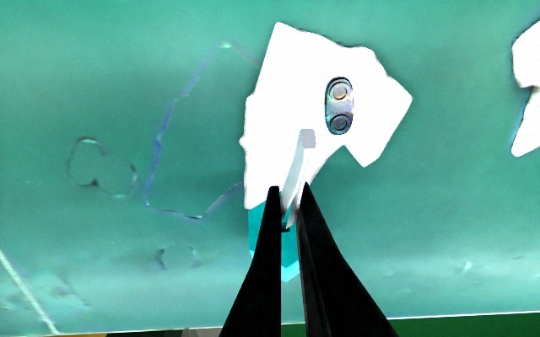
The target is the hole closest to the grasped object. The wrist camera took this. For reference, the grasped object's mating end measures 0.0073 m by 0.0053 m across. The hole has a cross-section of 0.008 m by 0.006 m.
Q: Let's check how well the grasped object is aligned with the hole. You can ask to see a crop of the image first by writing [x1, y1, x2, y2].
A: [240, 170, 340, 270]
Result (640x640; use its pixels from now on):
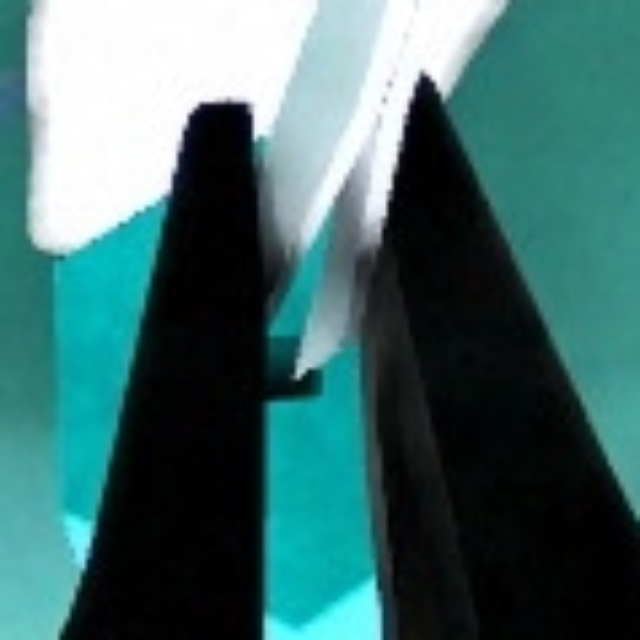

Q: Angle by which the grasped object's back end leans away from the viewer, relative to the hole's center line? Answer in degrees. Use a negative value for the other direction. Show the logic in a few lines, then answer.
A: If it were straight, the grasped object would be seen about 18° from end-on
It's seen about 9° from end-on
Its back end leans 18 - 9 = 9° toward the viewer, so its leading end points away from the viewer
So: -9

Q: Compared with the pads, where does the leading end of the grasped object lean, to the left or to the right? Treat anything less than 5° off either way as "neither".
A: neither

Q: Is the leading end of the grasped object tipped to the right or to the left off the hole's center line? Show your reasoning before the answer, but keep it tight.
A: Leading end at (268, 379)
50 mm back along its center line: (304, 258)
If it were straight, that would be at (260, 127)
The difference has a component of 40.7 px to the right
At about 16.47 px/mm, that's 40.7 / 16.47 = 2.5 mm
Its back end leans asin(2.5 / 50) = 3° that way, so its leading end points to the left
So: left

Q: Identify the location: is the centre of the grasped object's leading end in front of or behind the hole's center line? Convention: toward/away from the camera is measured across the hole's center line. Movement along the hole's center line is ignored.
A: in front

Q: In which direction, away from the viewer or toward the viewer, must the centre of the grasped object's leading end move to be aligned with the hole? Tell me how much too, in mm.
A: away, 5.0 mm
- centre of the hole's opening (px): (278, 368)
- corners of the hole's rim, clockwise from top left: (232, 338), (319, 333), (324, 397), (236, 403)
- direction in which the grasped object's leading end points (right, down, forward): [-0.01, 0.33, 0.94]
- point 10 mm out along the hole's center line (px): (277, 331)
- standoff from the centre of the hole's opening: 12.5 mm
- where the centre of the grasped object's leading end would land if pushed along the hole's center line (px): (269, 422)
